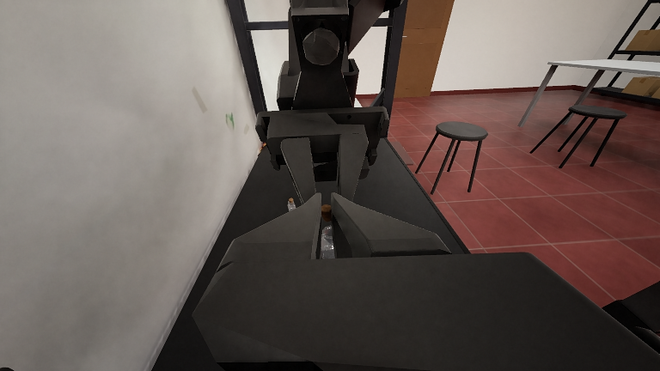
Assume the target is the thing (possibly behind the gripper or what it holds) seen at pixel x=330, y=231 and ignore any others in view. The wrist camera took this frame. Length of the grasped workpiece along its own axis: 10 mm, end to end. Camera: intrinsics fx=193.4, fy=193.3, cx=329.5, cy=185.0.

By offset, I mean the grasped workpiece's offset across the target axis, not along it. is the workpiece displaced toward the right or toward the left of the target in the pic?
toward the left

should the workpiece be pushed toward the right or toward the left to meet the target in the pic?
toward the right

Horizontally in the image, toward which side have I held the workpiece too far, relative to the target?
The left.

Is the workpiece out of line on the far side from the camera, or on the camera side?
On the far side from the camera, 6.5 mm.

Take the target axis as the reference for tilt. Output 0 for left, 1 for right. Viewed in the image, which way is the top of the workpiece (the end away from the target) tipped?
0
